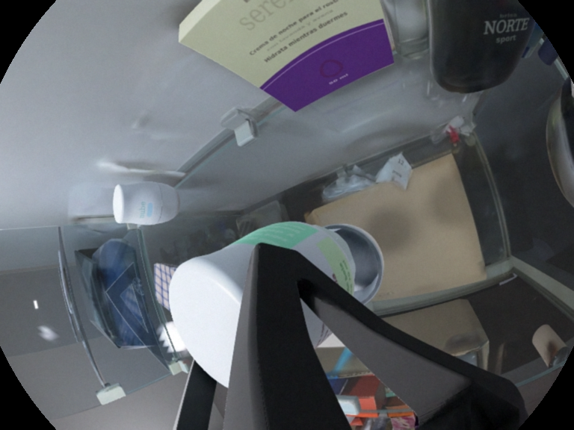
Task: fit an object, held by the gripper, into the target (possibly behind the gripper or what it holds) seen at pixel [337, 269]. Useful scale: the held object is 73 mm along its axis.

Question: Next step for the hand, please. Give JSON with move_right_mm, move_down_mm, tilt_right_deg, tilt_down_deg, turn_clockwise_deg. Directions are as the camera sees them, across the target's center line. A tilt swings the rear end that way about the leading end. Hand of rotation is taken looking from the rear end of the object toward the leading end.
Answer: {"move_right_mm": 9.1, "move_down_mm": 4.3, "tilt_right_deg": -2, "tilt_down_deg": -3, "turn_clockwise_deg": 0}

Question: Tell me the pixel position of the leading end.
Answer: (313, 266)

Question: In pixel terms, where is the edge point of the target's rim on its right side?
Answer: (378, 274)

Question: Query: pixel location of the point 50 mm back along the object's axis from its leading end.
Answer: (257, 307)

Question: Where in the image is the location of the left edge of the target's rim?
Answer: (300, 264)

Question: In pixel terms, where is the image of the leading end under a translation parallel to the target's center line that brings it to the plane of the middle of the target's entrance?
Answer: (323, 261)

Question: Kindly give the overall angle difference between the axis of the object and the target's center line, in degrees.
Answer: 3°
